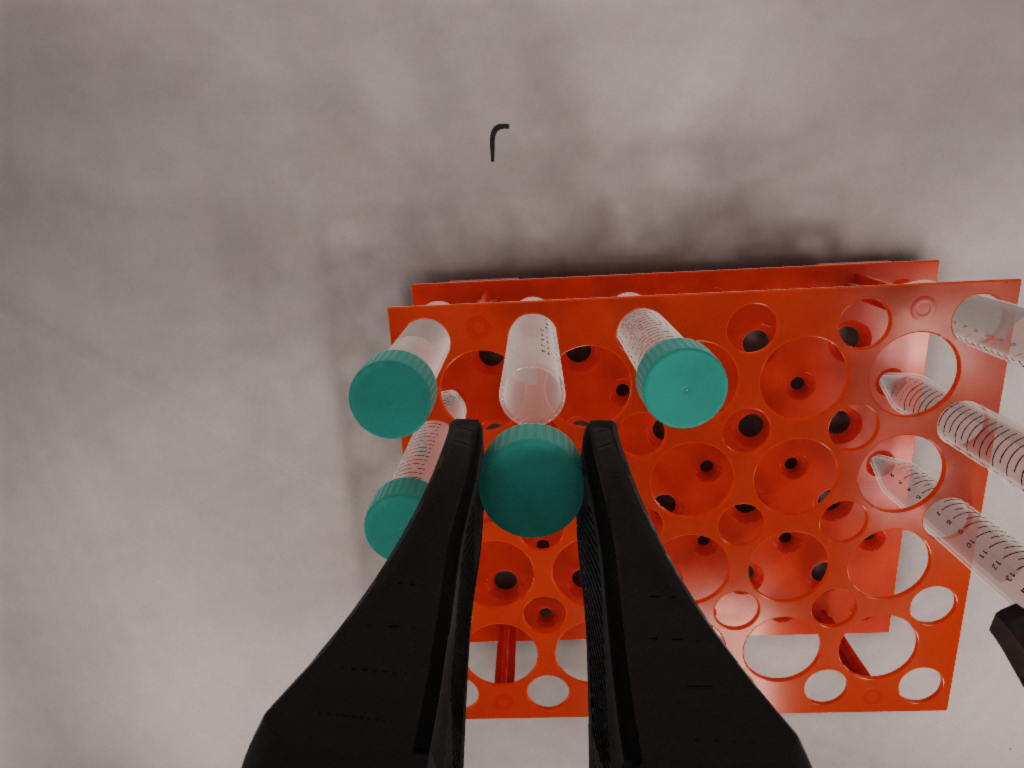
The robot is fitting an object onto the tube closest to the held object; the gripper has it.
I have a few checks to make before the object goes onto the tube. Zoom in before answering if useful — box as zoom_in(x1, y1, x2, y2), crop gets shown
zoom_in(440, 290, 720, 570)
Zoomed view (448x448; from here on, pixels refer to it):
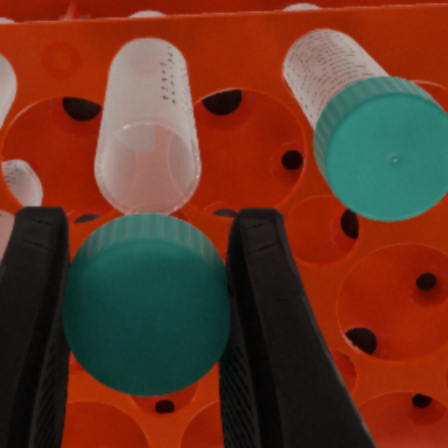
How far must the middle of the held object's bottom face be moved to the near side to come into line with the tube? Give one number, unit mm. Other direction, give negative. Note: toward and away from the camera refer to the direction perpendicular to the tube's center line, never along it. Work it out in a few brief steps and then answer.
Leading end at (147,289), tube at (147,168)
Gap along the axis ≈ 29.2 mm
Pushed straight on, it lands at (147,211)
Its miss has a component of 43.1 px to the far side
Scale that way ≈ 6.0 px/mm
Offset = 43.1 / 6.0 = 7.2 mm
Answer: 7.2
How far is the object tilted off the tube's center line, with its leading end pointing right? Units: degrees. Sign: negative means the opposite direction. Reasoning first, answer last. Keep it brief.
Leading end at (147,289)
10 mm back along its center line: (146,319)
If it were straight, that would be at (147,323)
The difference has a component of 0.5 px left
At about 8.11 px/mm, that's 0.5 / 8.11 = 0.1 mm
Its tail end leans asin(0.1 / 10) = 1° that way, so its leading end points right
Answer: 1
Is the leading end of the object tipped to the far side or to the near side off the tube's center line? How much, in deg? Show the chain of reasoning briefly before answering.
If it were straight, the object would be seen about 25° from end-on
It's seen about 21° from end-on
Its tail end leans 25 - 21 = 4° to the near side, so its leading end points to the far side
Answer: 4° to the far side
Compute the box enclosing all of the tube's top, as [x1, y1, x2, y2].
[94, 116, 201, 218]
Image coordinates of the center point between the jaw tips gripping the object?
(148,245)
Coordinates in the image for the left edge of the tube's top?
(93,168)
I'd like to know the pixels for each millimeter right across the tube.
6.4
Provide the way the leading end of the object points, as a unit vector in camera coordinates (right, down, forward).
[0.04, -0.24, 0.97]
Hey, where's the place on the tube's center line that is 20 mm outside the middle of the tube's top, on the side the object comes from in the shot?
(147,213)
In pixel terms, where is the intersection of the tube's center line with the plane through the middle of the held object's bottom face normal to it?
(147,239)
